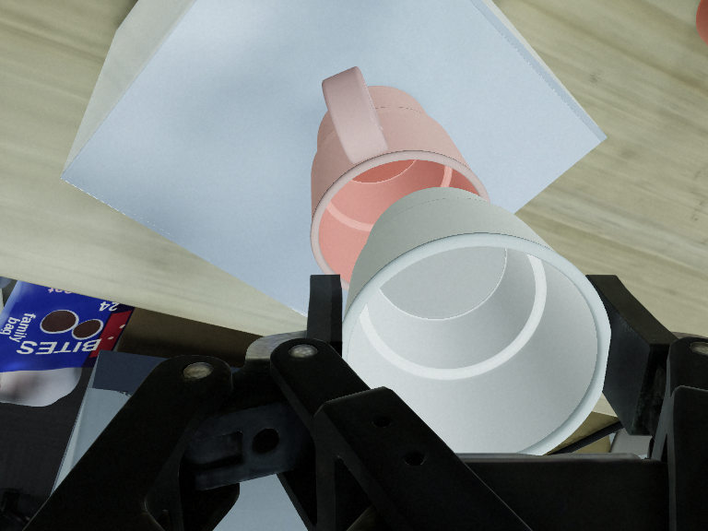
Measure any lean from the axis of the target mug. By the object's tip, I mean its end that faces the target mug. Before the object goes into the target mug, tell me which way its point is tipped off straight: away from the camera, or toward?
Away
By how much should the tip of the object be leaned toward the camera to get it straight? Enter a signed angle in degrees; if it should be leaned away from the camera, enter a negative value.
19°
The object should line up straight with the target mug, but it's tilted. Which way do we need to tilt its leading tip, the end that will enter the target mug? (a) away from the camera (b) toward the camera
b
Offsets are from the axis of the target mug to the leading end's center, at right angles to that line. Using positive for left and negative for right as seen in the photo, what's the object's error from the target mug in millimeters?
-9 mm
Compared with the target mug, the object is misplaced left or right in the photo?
Right
